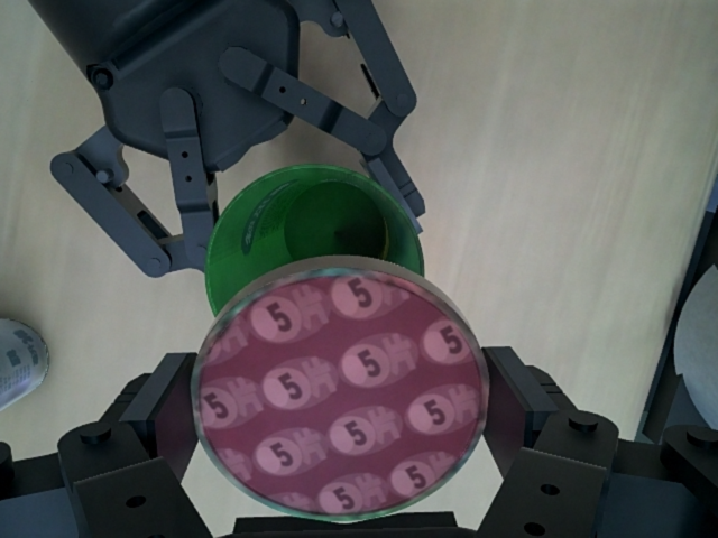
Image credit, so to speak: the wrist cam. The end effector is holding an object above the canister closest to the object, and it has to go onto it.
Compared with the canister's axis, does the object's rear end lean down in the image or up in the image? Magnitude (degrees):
14.1° down
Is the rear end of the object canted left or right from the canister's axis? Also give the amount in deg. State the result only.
0.7° right
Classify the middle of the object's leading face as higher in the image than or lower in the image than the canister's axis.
lower
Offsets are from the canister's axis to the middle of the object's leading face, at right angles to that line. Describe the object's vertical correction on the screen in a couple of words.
Move it up
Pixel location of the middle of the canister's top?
[314, 275]
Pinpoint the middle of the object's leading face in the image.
[341, 387]
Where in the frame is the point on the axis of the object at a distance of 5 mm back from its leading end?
[341, 399]
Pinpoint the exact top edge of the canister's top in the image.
[313, 162]
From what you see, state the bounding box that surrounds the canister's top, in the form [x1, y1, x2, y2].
[203, 163, 424, 381]
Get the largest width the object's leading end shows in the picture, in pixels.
286
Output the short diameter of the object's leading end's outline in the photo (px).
244
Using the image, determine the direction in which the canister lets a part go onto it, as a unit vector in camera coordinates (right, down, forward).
[-0.02, -0.13, 0.99]
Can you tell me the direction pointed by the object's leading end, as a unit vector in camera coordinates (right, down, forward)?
[-0.03, -0.37, 0.93]
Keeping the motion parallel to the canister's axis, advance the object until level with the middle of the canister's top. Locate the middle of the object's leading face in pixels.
[342, 350]
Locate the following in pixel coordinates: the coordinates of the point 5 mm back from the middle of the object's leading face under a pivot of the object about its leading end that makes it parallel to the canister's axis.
[340, 394]
